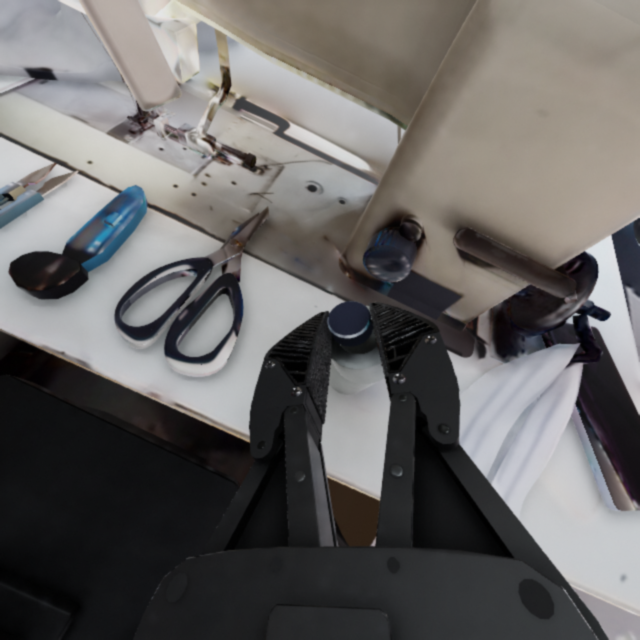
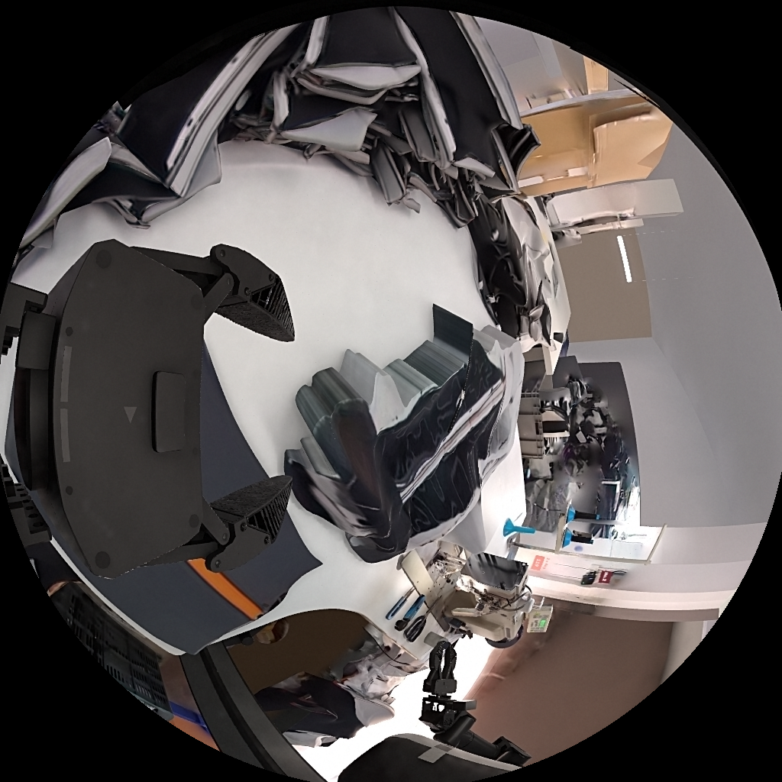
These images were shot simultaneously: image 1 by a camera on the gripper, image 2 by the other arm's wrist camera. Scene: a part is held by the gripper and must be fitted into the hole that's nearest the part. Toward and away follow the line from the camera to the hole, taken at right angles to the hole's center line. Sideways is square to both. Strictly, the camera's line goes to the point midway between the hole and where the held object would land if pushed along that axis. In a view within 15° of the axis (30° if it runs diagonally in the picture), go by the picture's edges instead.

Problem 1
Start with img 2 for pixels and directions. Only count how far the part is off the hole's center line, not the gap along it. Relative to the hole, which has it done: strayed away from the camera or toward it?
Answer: toward
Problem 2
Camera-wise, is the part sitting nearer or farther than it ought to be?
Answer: nearer
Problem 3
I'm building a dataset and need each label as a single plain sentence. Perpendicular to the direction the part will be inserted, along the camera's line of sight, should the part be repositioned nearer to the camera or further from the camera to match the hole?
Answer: It should be repositioned further from the camera.
